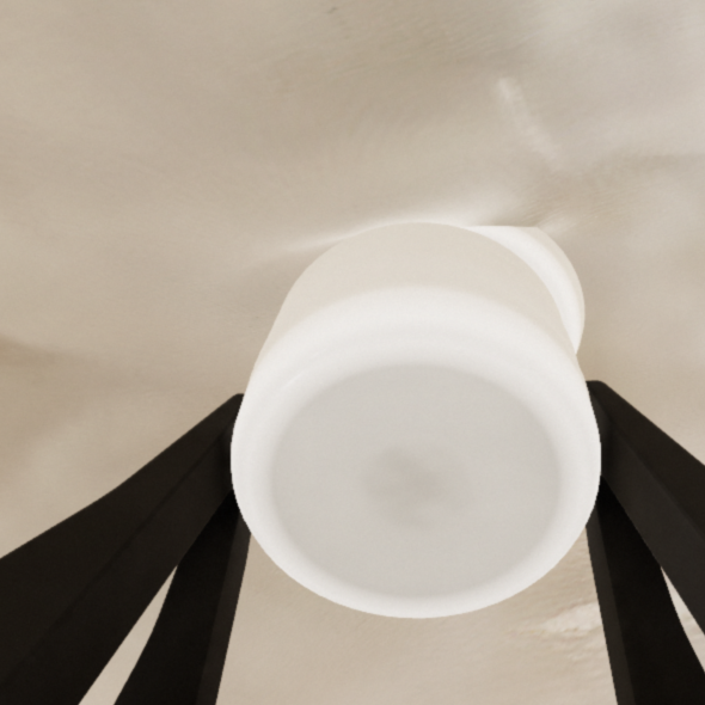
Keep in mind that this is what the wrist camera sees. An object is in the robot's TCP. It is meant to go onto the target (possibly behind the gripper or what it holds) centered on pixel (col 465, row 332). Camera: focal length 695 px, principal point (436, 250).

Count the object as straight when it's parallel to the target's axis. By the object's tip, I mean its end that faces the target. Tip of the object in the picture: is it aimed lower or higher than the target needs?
higher
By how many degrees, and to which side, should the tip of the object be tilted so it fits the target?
16° to the right
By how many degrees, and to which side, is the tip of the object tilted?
16° to the left
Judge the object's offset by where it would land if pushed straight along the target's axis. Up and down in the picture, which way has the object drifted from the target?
Up
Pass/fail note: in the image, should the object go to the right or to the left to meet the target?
To the left
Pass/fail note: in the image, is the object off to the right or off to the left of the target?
Off to the right
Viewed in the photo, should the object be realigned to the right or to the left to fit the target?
Left
